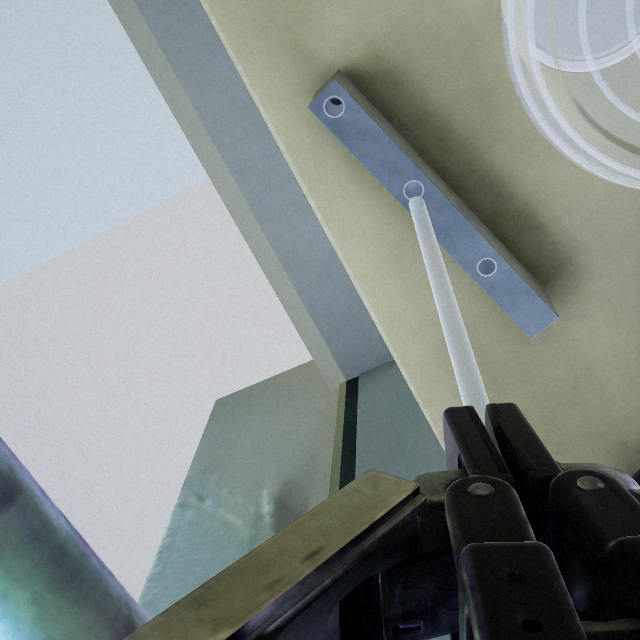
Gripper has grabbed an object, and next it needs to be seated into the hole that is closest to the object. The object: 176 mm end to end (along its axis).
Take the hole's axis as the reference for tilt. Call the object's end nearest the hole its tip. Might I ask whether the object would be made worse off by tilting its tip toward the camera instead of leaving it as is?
Yes

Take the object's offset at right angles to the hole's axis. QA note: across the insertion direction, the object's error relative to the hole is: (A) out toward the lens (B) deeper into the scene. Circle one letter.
B

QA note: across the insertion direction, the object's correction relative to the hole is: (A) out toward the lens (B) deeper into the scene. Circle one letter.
A

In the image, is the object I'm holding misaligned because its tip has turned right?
No

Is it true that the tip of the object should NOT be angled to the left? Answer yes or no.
yes
